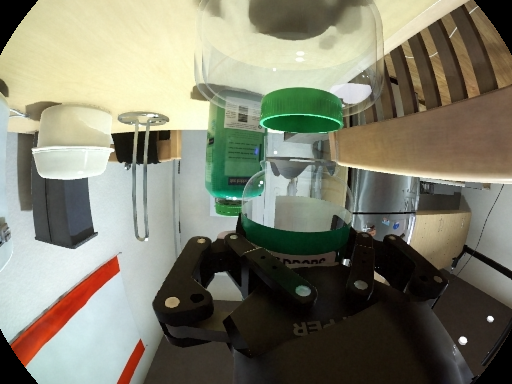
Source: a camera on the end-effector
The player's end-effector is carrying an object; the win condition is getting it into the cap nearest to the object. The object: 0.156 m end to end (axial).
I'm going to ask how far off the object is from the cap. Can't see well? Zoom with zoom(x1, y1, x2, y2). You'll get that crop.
zoom(140, 90, 400, 350)
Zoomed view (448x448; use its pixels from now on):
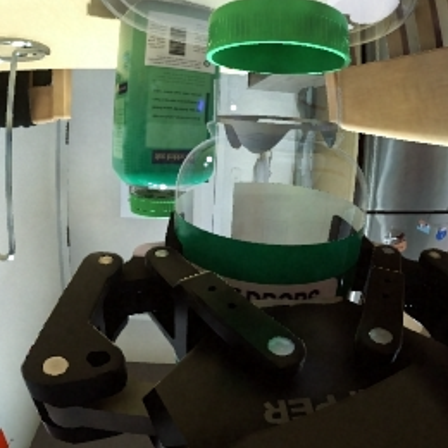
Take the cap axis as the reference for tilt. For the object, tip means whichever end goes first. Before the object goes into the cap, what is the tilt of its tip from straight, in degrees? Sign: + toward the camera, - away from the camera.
+6°
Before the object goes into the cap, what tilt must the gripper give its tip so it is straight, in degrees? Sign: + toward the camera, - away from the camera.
-6°
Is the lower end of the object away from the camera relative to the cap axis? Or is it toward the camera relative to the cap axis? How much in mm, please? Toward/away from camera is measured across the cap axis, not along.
Can't tell exactly from this view: probably between 15.0 mm toward and 1.0 mm toward. I'd look again from closer, or from another side.
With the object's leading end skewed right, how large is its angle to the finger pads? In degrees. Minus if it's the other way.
0
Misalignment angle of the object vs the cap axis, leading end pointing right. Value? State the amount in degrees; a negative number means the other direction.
0
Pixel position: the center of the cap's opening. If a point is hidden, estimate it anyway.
(278, 60)
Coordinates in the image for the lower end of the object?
(278, 82)
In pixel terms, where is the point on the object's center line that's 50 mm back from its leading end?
(270, 204)
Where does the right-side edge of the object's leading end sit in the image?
(340, 87)
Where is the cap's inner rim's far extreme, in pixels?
(278, 72)
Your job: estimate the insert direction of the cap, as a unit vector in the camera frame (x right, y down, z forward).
[0.05, -0.99, -0.12]
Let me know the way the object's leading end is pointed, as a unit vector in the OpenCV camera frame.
[0.02, -0.97, -0.23]
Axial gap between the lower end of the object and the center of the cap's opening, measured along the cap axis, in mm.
10.4 mm
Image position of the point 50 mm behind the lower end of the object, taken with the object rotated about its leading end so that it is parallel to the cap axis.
(270, 207)
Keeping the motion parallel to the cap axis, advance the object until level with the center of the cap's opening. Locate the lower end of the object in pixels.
(278, 57)
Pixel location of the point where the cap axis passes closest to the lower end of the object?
(277, 84)
